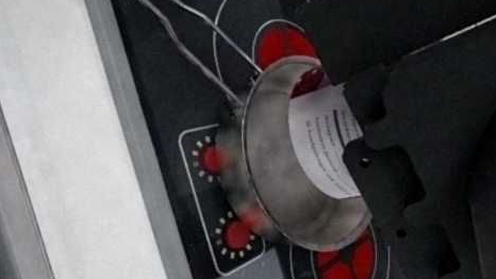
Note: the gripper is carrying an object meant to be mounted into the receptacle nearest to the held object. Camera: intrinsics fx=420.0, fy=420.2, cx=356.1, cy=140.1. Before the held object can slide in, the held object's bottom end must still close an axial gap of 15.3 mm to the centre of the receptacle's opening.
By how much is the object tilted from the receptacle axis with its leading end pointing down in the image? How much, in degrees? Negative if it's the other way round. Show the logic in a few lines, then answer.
Leading end at (337, 131)
10 mm back along its center line: (354, 127)
If it were straight, that would be at (353, 127)
The difference has a component of 0.2 px down in the image
At about 2.19 px/mm, that's 0.2 / 2.19 = 0.1 mm
Its tail end leans asin(0.1 / 10) = 1° that way, so its leading end points up in the image
So: -1

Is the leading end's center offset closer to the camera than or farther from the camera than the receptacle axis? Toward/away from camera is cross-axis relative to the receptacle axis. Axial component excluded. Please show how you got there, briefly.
Leading end at (337, 131), receptacle at (323, 150)
Gap along the axis ≈ 15.3 mm
Pushed straight in, it lands at (314, 138)
Its miss has a component of 6.1 px closer to the camera
Scale that way ≈ 1.34 px/mm
Offset = 6.1 / 1.34 = 4.6 mm
So: closer
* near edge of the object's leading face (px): (291, 142)
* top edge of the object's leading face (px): (320, 66)
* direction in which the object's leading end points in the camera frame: [-0.79, 0.19, 0.58]
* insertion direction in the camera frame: [-0.78, 0.20, 0.60]
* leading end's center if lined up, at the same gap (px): (347, 144)
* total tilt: 1°
